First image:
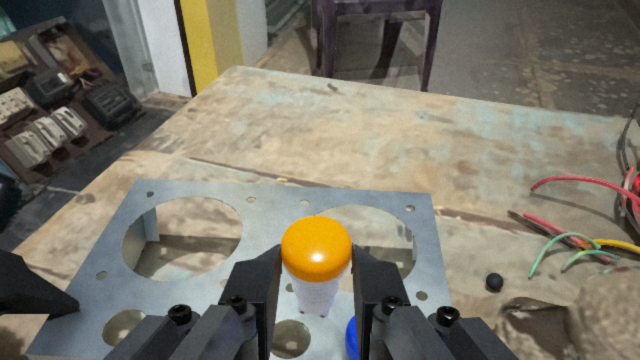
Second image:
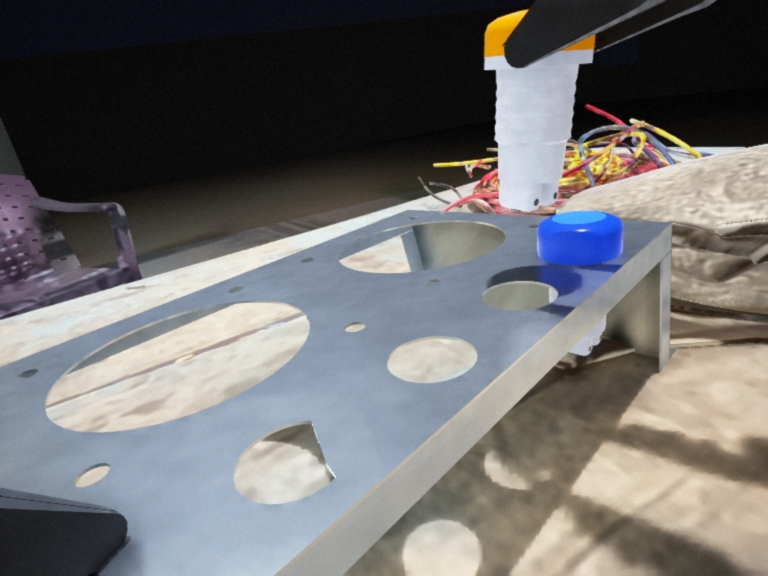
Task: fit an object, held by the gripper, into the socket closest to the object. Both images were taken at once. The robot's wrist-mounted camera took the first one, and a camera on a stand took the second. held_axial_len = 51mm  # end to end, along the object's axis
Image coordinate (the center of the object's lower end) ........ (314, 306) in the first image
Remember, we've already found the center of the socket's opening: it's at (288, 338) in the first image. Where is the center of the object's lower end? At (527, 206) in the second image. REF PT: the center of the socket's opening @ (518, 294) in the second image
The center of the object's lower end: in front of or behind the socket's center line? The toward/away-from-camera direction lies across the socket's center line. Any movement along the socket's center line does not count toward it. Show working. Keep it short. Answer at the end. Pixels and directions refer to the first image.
The first image: lower end at (314, 306), socket at (288, 338)
The second image: lower end at (527, 206), socket at (518, 294)
Let g be the gap along the axis, d the offset away from the first image's camera, and s the offset to the right in the first image
s ≈ 12.9 mm
In the first image it looks 12.7 mm out along the axis: 0.53 g + 0.84 d - 0.04 s = 12.7
In the second image it looks 26.0 mm out along the axis: 0.92 g + 0.15 d + 0.37 s = 26.0
Solving: g = 22.9 mm, d = 1.3 mm
=> Behind
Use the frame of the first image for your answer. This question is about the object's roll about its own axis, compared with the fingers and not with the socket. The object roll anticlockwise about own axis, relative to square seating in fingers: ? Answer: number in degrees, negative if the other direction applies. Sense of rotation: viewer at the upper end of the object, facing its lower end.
-11
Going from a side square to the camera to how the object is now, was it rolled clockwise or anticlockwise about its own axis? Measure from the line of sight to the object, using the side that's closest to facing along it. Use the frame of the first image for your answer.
Clockwise
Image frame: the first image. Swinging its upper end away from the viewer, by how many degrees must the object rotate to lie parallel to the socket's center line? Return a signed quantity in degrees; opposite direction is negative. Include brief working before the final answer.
Lower end at (314, 306)
50 mm back along its center line: (316, 238)
If it were straight, that would be at (314, 227)
The difference has a component of 9.9 px toward the viewer
At about 1.86 px/mm, that's 9.9 / 1.86 = 5.3 mm
Its upper end leans asin(5.3 / 50) = 6° that way, so its lower end points away from the viewer
=> +6
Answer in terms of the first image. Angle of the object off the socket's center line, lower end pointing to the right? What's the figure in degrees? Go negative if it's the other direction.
0
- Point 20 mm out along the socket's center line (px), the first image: (287, 313)
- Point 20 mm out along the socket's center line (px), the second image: (515, 228)
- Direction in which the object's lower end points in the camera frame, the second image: [0.06, 0.91, 0.41]
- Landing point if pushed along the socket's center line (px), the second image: (530, 278)
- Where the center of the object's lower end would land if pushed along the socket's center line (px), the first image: (315, 334)
